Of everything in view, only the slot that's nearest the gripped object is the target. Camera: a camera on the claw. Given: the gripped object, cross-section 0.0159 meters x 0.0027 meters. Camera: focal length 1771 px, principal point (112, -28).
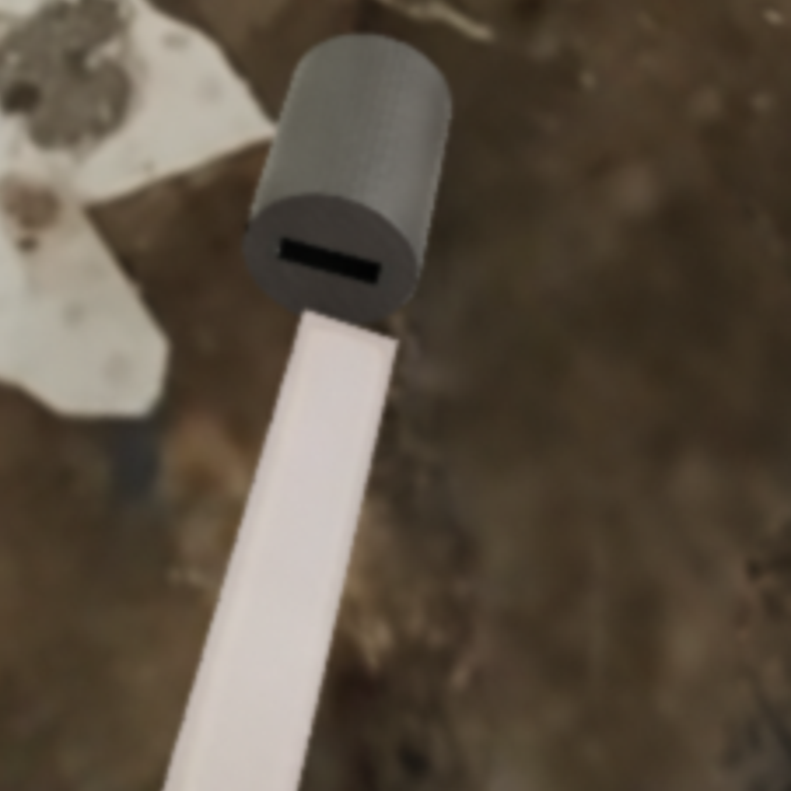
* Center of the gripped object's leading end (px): (348, 331)
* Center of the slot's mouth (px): (329, 261)
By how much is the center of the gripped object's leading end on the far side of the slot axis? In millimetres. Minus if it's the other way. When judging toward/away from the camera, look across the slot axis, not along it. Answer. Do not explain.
-13.2
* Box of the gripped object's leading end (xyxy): [300, 309, 397, 352]
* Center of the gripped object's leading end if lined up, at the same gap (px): (300, 374)
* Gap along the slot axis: 28.3 mm
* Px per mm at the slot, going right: 5.5
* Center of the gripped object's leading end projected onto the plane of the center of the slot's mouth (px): (375, 217)
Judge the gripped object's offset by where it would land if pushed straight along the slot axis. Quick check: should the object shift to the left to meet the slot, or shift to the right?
It should shift to the left.
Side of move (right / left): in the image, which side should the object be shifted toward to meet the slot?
Left
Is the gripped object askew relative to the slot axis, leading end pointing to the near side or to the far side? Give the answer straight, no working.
Far side
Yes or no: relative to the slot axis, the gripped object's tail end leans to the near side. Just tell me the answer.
Yes
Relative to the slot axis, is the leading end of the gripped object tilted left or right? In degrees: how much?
Right, 1 deg
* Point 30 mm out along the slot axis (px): (298, 381)
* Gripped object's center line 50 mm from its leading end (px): (288, 564)
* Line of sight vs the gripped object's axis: 43 deg
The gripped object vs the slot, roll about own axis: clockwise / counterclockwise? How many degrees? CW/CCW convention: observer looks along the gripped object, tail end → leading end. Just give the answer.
Clockwise, 4 deg
